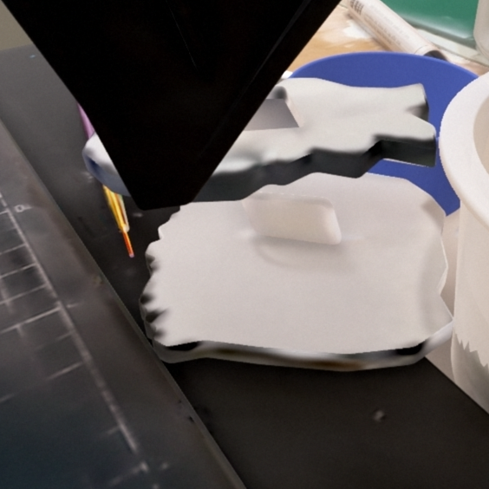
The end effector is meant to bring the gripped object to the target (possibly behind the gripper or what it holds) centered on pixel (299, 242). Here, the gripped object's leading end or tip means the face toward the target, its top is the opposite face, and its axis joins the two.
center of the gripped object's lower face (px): (260, 142)
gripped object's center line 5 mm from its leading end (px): (257, 124)
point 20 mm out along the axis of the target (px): (299, 180)
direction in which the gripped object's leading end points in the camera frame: [0.12, 0.79, 0.60]
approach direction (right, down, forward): [0.03, 0.82, 0.57]
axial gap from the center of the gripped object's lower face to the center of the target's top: 30 mm
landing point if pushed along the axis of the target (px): (263, 240)
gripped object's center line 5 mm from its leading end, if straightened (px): (259, 123)
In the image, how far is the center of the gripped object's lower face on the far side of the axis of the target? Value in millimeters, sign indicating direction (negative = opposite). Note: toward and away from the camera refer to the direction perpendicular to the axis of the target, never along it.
1
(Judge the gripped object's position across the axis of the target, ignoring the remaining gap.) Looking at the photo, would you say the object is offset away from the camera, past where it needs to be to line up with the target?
Yes
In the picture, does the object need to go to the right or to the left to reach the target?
It needs to go to the right.
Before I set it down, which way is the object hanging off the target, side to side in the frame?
Left
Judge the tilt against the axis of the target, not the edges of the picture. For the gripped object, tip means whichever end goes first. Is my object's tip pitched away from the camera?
Yes.
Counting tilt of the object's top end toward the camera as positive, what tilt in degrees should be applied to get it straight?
-2°
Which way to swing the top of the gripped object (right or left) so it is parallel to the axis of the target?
right
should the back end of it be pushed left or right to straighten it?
right
